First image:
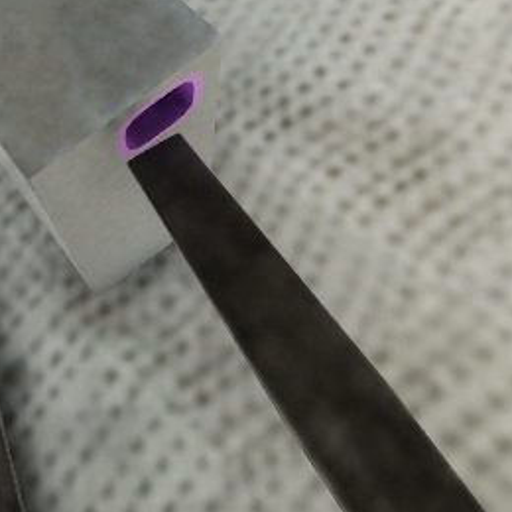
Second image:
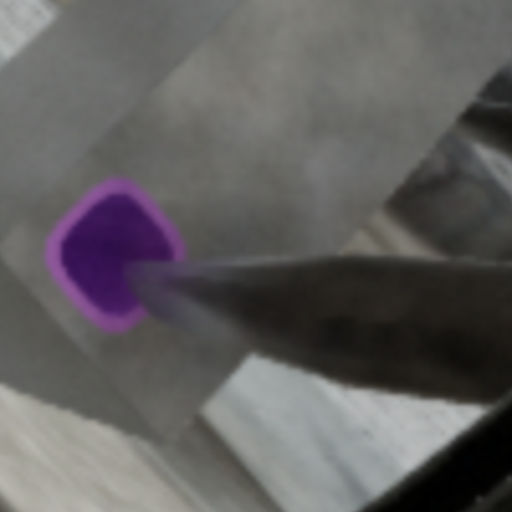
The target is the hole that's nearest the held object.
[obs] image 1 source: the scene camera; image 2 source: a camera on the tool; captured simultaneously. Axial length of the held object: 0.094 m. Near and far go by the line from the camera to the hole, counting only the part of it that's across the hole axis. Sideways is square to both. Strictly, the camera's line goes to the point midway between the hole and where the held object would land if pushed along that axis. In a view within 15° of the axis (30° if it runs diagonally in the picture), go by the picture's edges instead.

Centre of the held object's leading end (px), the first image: (153, 148)
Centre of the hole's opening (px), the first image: (160, 116)
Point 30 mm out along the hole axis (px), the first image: (409, 371)
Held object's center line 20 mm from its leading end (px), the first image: (282, 330)
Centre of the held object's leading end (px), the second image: (145, 292)
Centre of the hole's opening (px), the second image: (117, 255)
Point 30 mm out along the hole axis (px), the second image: (298, 283)
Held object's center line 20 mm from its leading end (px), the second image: (298, 312)
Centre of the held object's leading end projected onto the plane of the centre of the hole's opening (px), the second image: (132, 289)
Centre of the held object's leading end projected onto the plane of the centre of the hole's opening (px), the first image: (136, 130)
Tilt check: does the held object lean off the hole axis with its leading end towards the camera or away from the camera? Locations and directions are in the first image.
Towards
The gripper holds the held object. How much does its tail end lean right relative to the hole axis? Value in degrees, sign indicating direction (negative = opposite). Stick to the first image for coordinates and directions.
-8
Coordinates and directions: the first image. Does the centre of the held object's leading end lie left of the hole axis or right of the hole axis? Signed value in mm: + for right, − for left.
-3.0
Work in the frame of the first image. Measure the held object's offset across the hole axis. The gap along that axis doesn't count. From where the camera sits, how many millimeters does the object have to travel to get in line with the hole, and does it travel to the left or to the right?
3.0 mm, to the right
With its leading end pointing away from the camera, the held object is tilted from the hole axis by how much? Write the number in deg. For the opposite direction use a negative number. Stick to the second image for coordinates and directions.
-9
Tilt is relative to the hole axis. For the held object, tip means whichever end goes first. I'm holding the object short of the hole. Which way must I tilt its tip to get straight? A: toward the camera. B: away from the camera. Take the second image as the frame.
B
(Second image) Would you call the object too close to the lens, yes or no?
No
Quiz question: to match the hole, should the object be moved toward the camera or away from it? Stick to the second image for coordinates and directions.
Toward it
